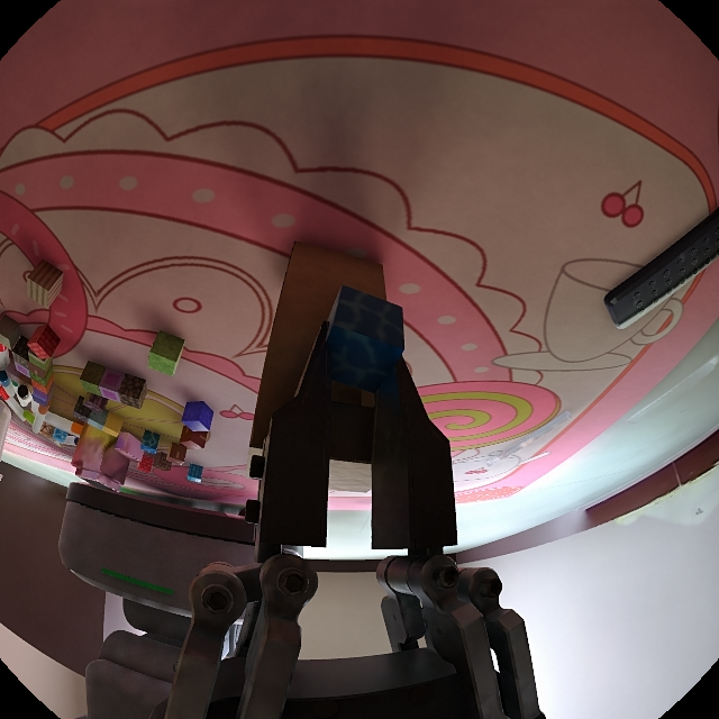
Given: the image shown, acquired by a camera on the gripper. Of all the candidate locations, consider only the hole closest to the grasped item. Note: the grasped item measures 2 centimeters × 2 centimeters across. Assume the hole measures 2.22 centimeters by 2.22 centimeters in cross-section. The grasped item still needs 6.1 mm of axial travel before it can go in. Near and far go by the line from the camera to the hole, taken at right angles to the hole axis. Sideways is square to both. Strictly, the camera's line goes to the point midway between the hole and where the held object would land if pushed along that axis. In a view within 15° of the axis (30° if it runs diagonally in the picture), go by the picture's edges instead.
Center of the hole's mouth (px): [342, 373]
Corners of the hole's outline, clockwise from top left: [311, 340], [372, 353], [375, 407], [306, 395]
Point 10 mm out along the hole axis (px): [352, 354]
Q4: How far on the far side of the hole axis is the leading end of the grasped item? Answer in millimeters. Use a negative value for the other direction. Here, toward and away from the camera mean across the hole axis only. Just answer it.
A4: 0.1
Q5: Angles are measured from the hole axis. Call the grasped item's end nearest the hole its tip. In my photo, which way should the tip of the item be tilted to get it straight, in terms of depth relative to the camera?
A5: Away from the camera
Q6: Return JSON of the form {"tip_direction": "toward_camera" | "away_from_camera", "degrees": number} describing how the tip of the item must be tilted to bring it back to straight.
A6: {"tip_direction": "away_from_camera", "degrees": 5}
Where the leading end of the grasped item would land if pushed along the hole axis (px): [341, 372]
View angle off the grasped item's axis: 47°
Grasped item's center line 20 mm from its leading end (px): [372, 314]
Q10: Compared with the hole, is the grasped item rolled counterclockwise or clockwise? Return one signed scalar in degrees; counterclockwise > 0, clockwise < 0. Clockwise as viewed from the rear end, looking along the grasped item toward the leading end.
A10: -7
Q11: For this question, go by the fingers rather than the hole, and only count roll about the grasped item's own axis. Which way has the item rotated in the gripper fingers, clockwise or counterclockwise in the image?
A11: Clockwise
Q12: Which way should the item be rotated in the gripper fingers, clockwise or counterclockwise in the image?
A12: Counterclockwise
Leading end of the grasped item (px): [347, 361]
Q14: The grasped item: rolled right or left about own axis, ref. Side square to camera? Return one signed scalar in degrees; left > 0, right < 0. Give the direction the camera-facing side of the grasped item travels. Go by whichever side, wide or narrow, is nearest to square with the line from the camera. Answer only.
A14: -13
